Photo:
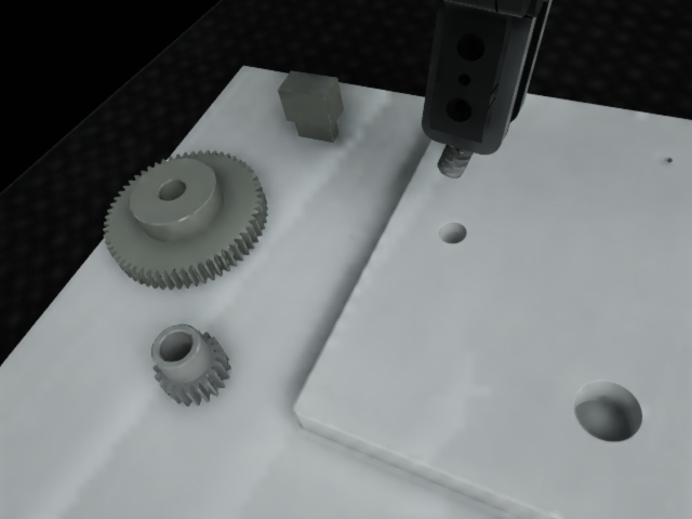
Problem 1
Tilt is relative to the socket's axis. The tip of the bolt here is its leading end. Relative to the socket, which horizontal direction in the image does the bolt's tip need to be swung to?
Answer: Right
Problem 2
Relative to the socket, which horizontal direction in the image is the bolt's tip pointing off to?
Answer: Left
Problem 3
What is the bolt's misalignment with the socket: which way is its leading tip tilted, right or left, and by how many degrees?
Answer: Left, 22.2 degrees
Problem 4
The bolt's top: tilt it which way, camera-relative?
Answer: Toward the camera.
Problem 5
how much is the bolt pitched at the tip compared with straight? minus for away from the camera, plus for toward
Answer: +7.1°
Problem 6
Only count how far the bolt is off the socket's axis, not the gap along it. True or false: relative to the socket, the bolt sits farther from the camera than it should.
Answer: True
